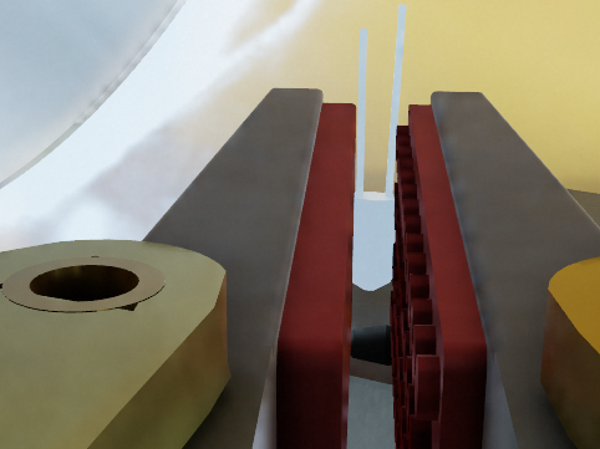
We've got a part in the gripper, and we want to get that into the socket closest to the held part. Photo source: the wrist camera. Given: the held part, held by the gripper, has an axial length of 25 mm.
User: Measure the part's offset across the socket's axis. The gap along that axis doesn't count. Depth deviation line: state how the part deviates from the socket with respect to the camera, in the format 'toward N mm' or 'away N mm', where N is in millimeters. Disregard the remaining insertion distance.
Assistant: toward 6.4 mm
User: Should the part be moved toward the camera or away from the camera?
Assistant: away from the camera
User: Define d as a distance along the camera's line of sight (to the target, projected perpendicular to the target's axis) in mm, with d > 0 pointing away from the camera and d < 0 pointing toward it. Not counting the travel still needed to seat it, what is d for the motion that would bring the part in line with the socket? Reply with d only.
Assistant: 6.4
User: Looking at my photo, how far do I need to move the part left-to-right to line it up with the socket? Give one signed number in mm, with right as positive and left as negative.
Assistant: +2.0 mm
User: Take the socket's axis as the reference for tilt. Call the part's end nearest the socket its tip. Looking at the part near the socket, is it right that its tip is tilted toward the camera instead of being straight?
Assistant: Yes
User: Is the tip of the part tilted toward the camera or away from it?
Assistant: toward
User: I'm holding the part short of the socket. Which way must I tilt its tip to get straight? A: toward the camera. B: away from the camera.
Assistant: B
